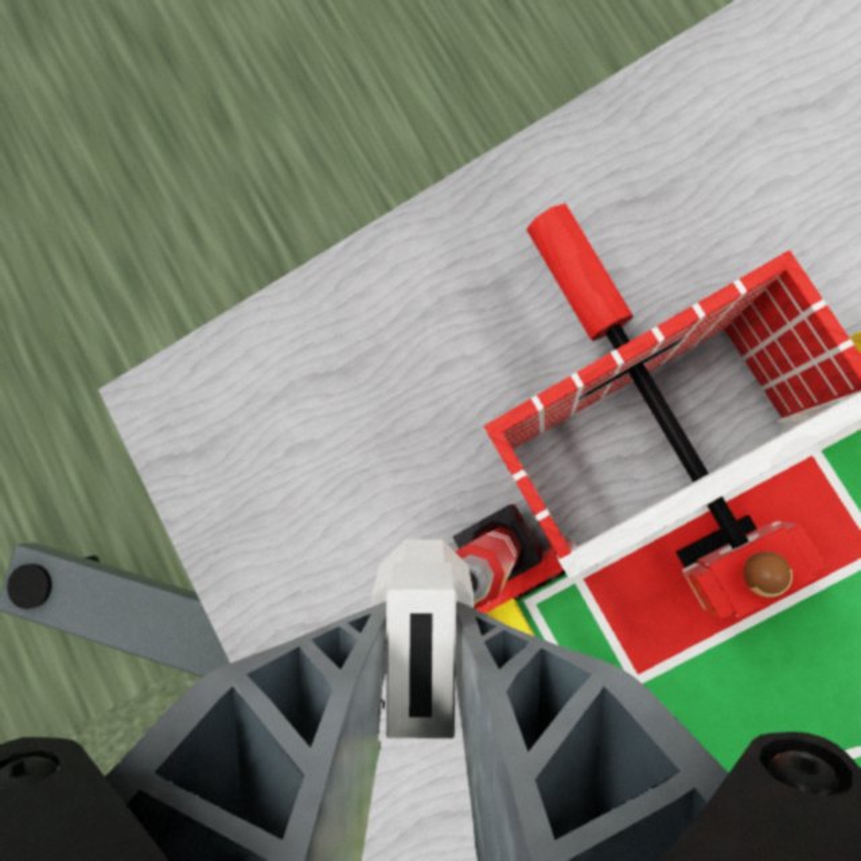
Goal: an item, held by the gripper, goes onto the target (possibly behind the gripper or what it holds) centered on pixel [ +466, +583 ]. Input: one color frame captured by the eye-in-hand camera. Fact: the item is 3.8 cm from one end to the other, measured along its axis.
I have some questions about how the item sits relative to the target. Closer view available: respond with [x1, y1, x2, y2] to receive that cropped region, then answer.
[330, 490, 510, 670]
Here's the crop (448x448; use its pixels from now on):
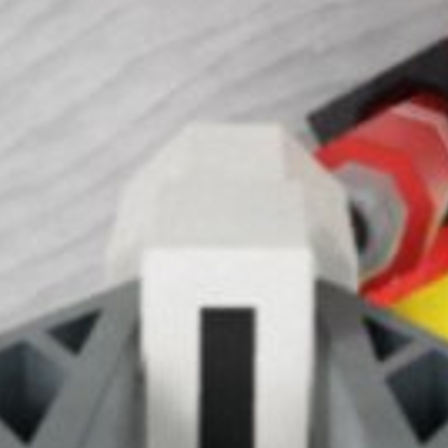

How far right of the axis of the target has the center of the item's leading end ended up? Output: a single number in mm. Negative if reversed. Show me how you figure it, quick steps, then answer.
Leading end at (234, 231), target at (339, 232)
Gap along the axis ≈ 1.8 mm
Pushed straight on, it lands at (238, 228)
Its miss has a component of 101.6 px left
Scale that way ≈ 13.46 px/mm
Offset = 101.6 / 13.46 = 7.5 mm
Final answer: -7.5

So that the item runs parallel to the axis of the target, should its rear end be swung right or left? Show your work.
Leading end at (234, 231)
30 mm back along its center line: (228, 381)
If it were straight, that would be at (149, 288)
The difference has a component of 77.2 px right
At about 17.29 px/mm, that's 77.2 / 17.29 = 4.5 mm
Its rear end leans asin(4.5 / 30) = 9° that way, so its leading end points left
Final answer: left

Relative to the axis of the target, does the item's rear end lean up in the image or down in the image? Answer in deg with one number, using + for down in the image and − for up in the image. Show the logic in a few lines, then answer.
Leading end at (234, 231)
30 mm back along its center line: (228, 381)
If it were straight, that would be at (149, 288)
The difference has a component of 93.3 px down in the image
At about 17.94 px/mm, that's 93.3 / 17.94 = 5.2 mm
Its rear end leans asin(5.2 / 30) = 10° that way, so its leading end points up in the image
Final answer: 10

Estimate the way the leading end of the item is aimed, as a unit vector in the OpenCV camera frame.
[0.00, -0.08, 1.00]

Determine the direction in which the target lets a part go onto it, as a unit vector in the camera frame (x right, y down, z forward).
[0.15, 0.09, 0.98]
